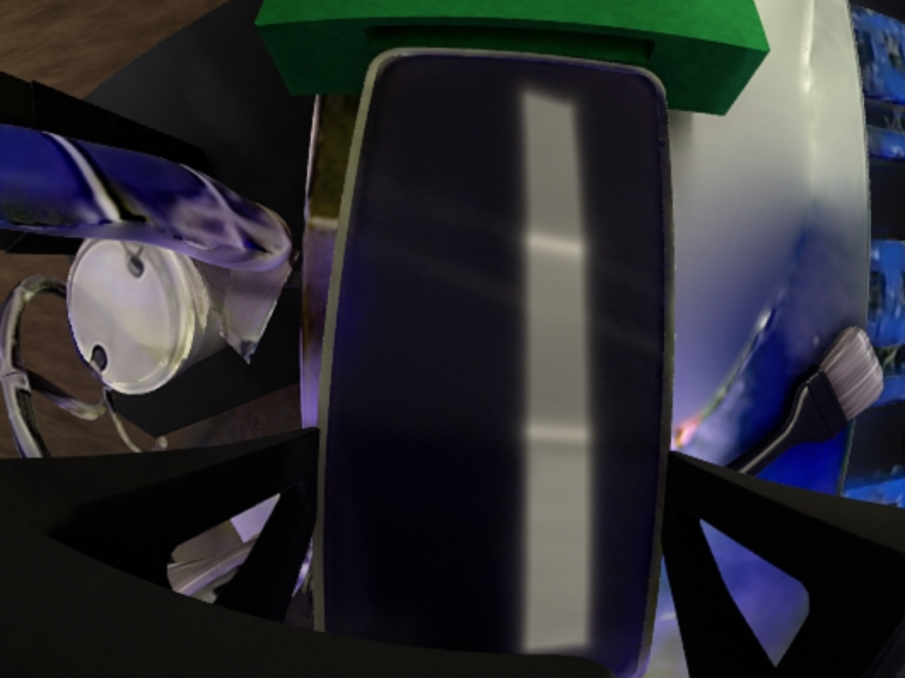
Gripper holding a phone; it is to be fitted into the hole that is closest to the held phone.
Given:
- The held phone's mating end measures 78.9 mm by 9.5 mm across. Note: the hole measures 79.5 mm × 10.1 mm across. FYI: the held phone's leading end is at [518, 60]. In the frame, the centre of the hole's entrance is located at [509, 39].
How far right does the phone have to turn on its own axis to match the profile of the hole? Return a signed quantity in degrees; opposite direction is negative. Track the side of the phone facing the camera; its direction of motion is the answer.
-0.5

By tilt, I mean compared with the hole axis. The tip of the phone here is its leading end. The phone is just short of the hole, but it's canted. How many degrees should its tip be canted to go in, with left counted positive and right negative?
+1.7°

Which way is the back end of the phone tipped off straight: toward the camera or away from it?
The back end is tipped away from the camera.

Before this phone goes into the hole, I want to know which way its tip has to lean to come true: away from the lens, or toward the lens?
Away from the lens
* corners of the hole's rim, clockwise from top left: [362, 26], [657, 40], [647, 63], [369, 50]
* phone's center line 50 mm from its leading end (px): [506, 237]
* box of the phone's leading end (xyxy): [387, 44, 650, 83]
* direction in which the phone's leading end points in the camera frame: [0.06, -0.97, 0.22]
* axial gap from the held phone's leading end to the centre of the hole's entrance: 5 mm
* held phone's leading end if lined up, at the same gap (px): [509, 54]
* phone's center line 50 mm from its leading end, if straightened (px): [513, 232]
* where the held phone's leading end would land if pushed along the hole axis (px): [519, 45]
